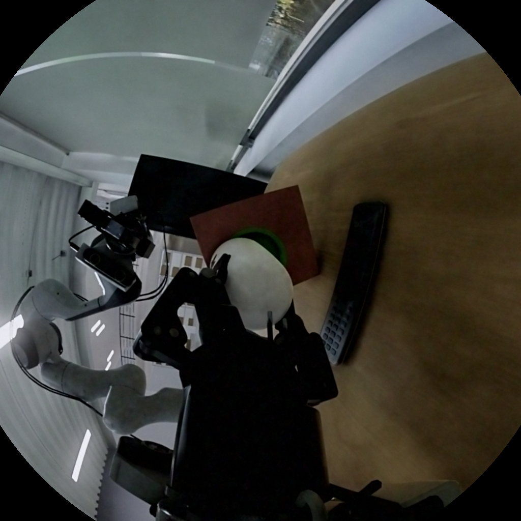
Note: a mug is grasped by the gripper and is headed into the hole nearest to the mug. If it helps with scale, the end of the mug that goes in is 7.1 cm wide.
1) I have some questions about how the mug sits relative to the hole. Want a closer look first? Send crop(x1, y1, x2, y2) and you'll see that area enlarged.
crop(150, 190, 310, 350)
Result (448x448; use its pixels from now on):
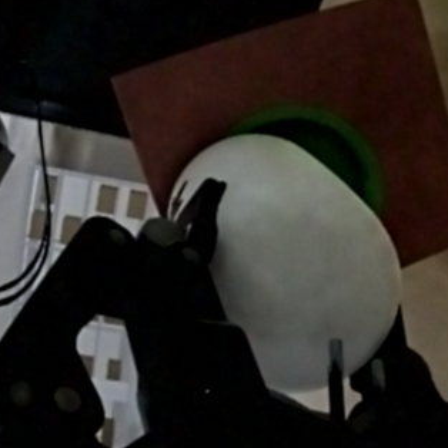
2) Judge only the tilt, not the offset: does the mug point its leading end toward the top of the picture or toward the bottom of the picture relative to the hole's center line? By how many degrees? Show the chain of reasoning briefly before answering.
Leading end at [252, 216]
50 mm back along its center line: [273, 257]
If it were straight, that would be at [278, 251]
The difference has a component of 5.7 px toward the bottom of the picture
At about 2.75 px/mm, that's 5.7 / 2.75 = 2.1 mm
Its rear end leans asin(2.1 / 50) = 2° that way, so its leading end points toward the top of the picture
Answer: Up, 2 degrees
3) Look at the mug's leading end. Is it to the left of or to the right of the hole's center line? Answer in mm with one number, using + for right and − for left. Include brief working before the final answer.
Leading end at [252, 216], hole at [293, 202]
Gap along the axis ≈ 4.0 mm
Pushed straight in, it lands at [250, 214]
Its miss has a component of 42.4 px left
Scale that way ≈ 2.27 px/mm
Offset = 42.4 / 2.27 = 18.7 mm
Answer: -18.7
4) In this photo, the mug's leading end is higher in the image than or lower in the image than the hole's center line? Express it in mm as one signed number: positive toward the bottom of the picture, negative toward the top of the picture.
4.1
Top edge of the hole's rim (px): [292, 118]
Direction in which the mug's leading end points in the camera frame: [-0.23, -0.25, 0.94]
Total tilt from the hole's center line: 3 degrees
